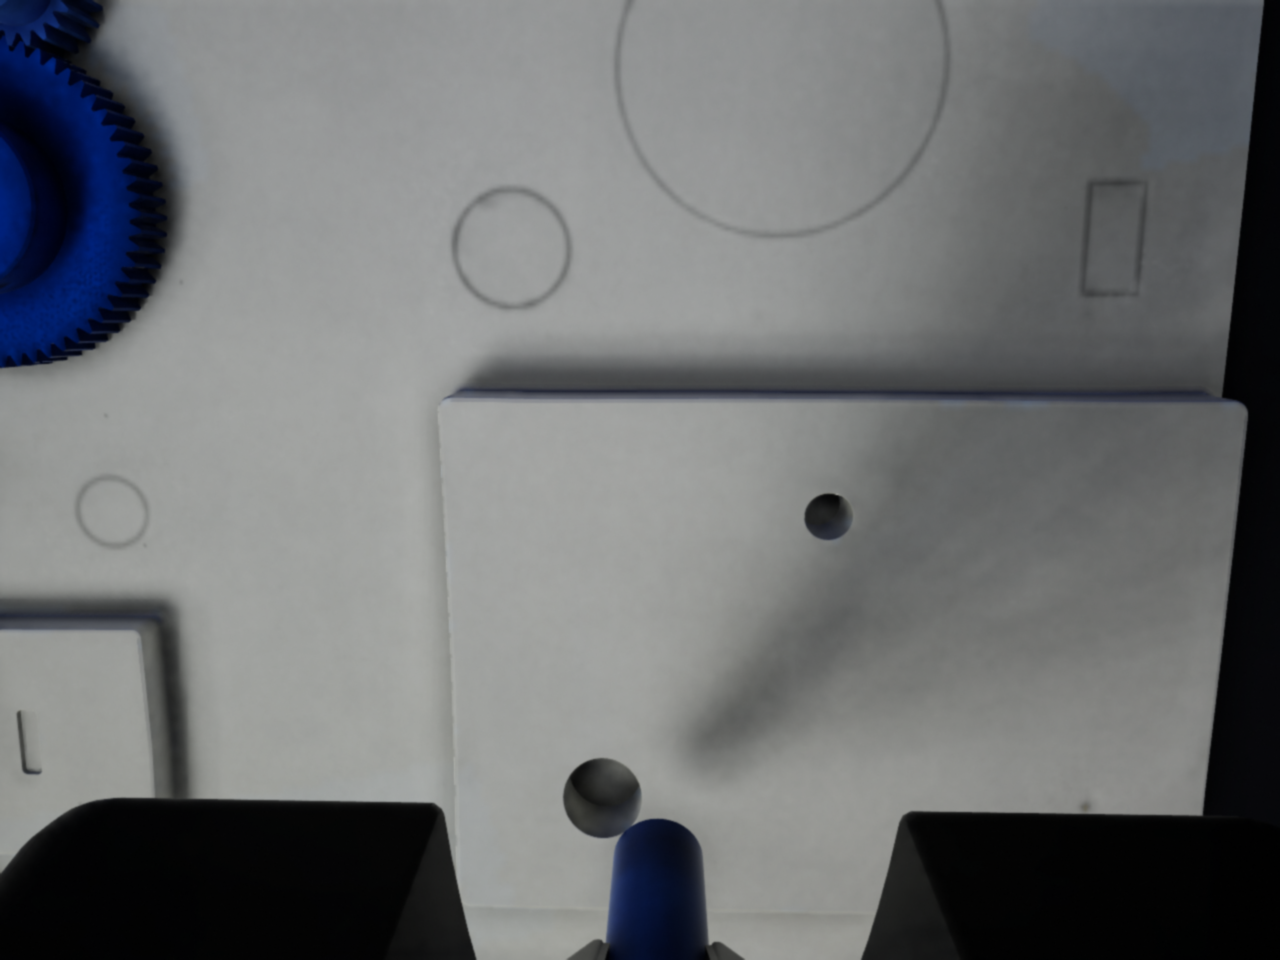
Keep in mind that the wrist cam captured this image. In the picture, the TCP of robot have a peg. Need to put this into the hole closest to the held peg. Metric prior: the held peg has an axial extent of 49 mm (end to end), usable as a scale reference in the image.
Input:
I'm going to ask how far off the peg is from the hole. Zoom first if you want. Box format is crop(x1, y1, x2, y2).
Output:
crop(440, 590, 810, 960)
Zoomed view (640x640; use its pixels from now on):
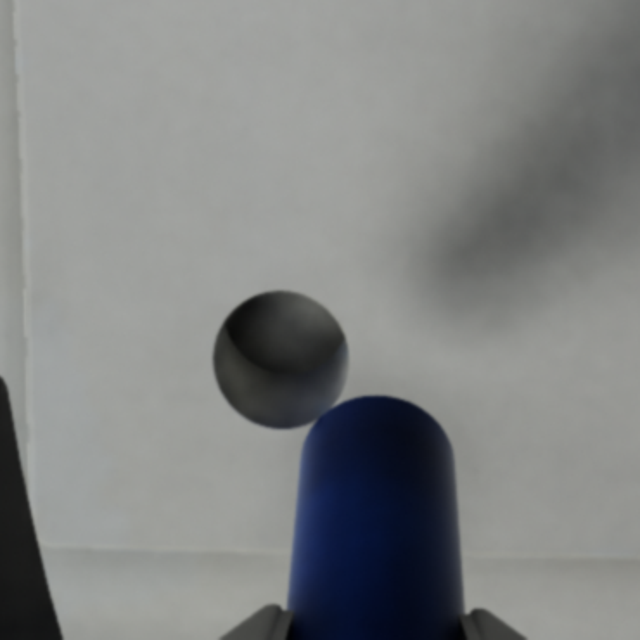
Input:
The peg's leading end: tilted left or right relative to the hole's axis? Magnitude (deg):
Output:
0°
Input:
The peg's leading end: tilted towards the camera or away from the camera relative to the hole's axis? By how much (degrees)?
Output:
0°
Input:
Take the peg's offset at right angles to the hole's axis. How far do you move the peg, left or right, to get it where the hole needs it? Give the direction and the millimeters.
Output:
12 mm left
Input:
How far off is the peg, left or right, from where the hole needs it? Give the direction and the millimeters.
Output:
12 mm right
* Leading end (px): [377, 462]
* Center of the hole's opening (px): [279, 360]
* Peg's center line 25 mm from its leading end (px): [376, 613]
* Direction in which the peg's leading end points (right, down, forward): [0.02, -0.16, 0.99]
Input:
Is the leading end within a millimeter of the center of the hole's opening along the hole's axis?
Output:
No
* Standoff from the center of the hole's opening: 21 mm
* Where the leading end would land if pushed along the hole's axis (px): [379, 362]
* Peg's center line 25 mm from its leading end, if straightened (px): [374, 615]
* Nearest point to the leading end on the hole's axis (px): [265, 459]
